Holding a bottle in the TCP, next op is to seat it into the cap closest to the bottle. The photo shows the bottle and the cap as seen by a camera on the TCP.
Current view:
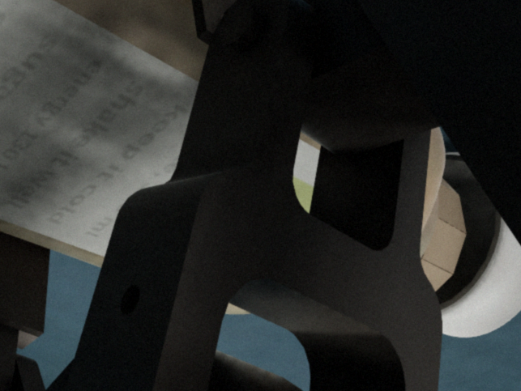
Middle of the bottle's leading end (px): (395, 235)
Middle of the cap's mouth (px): (427, 231)
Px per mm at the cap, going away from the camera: 3.1
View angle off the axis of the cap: 47°
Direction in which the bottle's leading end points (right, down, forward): [0.74, 0.41, 0.53]
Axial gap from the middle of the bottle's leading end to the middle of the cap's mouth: 5.4 mm
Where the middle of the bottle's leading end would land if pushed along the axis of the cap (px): (411, 243)
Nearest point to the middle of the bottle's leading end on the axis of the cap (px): (411, 223)
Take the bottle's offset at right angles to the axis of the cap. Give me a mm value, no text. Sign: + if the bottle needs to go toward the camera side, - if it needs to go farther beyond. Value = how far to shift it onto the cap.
3.0
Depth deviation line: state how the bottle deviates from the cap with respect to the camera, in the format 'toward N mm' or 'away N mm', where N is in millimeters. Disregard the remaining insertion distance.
away 3.0 mm
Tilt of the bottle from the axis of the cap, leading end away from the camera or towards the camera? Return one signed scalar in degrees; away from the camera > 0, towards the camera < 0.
+11
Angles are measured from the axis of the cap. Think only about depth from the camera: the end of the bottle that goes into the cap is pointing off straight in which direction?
Away from the camera
